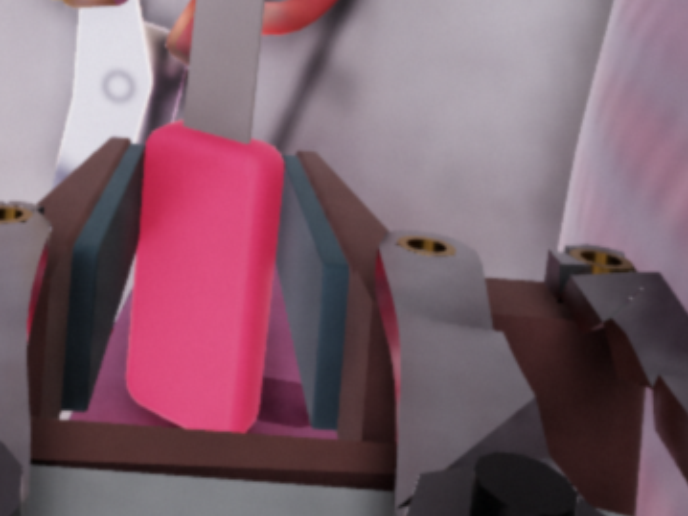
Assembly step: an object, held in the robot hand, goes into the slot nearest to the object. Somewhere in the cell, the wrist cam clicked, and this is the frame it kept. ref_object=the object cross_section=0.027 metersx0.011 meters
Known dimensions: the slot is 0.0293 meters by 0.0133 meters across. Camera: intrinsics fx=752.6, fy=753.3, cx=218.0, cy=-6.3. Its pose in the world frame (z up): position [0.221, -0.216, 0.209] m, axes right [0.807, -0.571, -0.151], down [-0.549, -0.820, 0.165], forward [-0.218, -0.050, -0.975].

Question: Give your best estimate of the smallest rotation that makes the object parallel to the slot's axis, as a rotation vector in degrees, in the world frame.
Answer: [2, -2, 0]
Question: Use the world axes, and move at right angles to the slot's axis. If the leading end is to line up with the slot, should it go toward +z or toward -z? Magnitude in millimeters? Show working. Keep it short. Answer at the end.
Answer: Move to the right ≈ 10.7 mm, along [0.77, -0.64, -0.09]
Move away from the viewer ≈ 8.6 mm, along [-0.07, 0.06, -1.00]
z: 10.7 × -0.09 + 8.6 × -1.0 = -9.6 mm
So: -z, 9.6 mm
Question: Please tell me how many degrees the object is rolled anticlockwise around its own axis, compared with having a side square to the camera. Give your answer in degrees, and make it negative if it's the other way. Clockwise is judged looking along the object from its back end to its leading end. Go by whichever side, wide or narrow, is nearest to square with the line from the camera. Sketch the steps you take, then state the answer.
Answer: Across its leading end, its midline runs from (140, 389) to (242, 440)
Square to the camera, that would run from (129, 408) to (249, 420)
So it's rolled about 29° clockwise
So: -29
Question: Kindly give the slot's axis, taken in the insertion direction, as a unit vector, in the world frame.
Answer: [-0.64, -0.77, 0.00]
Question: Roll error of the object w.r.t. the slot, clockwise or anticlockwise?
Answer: clockwise
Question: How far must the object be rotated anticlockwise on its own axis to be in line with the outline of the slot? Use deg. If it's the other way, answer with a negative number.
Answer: 22
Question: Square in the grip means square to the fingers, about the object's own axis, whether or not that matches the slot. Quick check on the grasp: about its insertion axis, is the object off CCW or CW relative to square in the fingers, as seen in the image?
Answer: CW
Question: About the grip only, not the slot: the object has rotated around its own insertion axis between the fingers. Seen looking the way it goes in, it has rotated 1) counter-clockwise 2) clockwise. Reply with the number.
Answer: 2
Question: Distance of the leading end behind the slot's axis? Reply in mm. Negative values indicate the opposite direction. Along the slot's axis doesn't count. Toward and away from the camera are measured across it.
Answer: -8.6
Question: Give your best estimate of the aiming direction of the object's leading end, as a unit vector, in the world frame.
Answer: [-0.64, -0.76, 0.04]
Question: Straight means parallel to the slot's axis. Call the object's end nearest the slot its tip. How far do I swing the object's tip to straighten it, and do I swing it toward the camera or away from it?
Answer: 2°, away from the camera
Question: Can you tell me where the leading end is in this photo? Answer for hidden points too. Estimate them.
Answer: (189, 414)
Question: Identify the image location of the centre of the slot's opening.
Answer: (243, 394)
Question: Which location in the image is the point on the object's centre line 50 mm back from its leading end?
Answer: (211, 174)
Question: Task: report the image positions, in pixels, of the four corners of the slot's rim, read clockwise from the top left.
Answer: (181, 362), (314, 385), (312, 430), (169, 404)
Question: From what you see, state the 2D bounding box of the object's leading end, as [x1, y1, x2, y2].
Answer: [125, 377, 254, 456]
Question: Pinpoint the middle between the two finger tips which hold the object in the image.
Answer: (209, 200)
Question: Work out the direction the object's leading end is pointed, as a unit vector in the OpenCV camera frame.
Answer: [-0.09, 0.99, 0.14]
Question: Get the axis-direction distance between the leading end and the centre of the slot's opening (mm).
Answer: 1.1 mm
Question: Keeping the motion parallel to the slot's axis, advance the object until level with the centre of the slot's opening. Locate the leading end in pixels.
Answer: (189, 419)
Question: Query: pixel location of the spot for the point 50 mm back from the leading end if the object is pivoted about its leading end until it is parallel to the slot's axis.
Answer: (208, 178)
